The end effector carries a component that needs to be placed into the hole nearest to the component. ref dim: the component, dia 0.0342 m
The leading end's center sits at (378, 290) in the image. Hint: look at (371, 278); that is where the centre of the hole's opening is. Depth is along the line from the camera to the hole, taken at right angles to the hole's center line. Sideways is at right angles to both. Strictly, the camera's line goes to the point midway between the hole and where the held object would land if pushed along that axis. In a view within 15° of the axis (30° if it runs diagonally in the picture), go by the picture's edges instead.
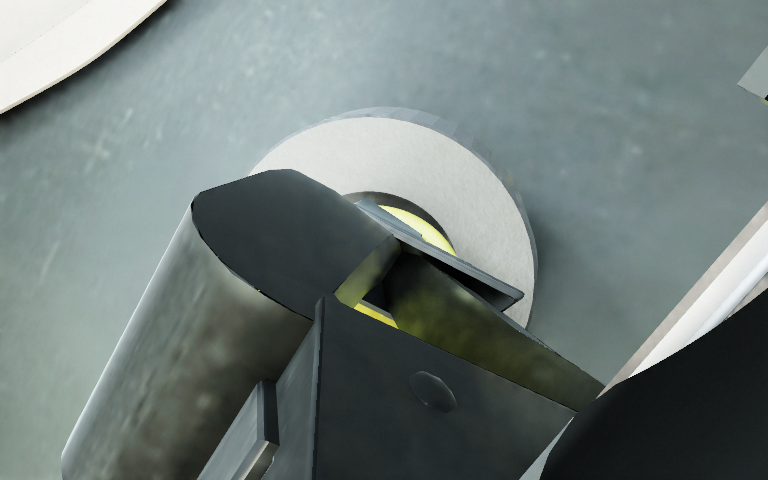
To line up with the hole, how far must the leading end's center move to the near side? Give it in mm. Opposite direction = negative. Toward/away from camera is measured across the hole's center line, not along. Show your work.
Leading end at (378, 290), hole at (371, 278)
Gap along the axis ≈ 9.2 mm
Pushed straight in, it lands at (385, 277)
Its miss has a component of 7.6 px to the near side
Scale that way ≈ 4.62 px/mm
Offset = 7.6 / 4.62 = 1.6 mm
Answer: -1.6
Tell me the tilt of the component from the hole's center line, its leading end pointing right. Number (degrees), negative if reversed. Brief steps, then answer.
Leading end at (378, 290)
10 mm back along its center line: (366, 309)
If it were straight, that would be at (370, 307)
The difference has a component of 2.5 px left
At about 5.55 px/mm, that's 2.5 / 5.55 = 0.5 mm
Its back end leans asin(0.5 / 10) = 3° that way, so its leading end points right
Answer: 3
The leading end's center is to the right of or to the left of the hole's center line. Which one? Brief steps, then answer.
Leading end at (378, 290), hole at (371, 278)
Gap along the axis ≈ 9.2 mm
Pushed straight in, it lands at (385, 277)
Its miss has a component of 11.7 px right
Scale that way ≈ 4.87 px/mm
Offset = 11.7 / 4.87 = 2.4 mm
Answer: Right
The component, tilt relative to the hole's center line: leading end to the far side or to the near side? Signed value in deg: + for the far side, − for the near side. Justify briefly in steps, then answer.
If it were straight, the component would be seen about 19° from end-on
It's seen about 24° from end-on
Its back end leans 24 - 19 = 5° to the far side, so its leading end points to the near side
Answer: -5
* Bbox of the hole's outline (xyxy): [285, 191, 460, 361]
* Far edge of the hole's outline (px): (334, 351)
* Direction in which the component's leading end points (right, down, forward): [0.21, -0.28, 0.94]
